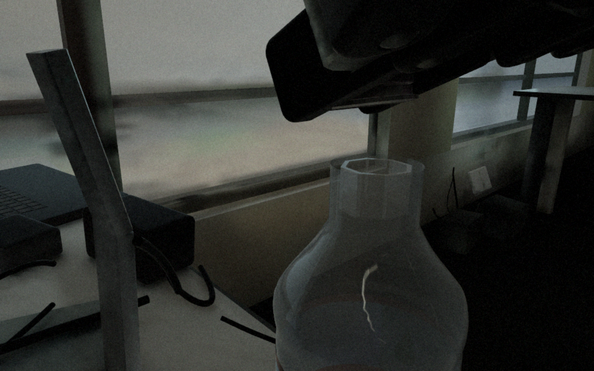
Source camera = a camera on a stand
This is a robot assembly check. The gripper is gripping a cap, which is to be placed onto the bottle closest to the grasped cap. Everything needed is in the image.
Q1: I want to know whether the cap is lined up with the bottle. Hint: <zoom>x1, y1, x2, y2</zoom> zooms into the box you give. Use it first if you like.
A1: <zoom>260, 70, 440, 250</zoom>
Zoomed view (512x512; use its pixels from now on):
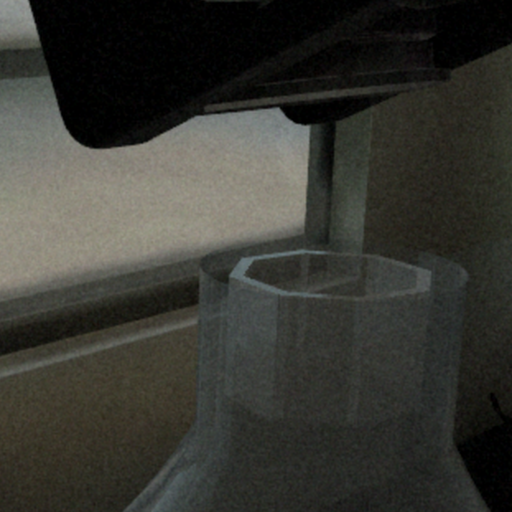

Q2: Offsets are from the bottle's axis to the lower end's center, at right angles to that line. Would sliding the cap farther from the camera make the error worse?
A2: No

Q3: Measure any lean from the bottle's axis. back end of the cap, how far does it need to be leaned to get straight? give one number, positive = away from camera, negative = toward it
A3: -7°

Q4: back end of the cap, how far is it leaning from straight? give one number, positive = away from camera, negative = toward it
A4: +7°
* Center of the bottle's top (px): (331,273)
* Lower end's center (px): (295,103)
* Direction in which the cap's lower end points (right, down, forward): [0.11, 0.98, 0.15]

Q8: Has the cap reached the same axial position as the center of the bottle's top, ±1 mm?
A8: No
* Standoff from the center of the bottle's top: 18.5 mm
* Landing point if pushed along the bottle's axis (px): (285,299)
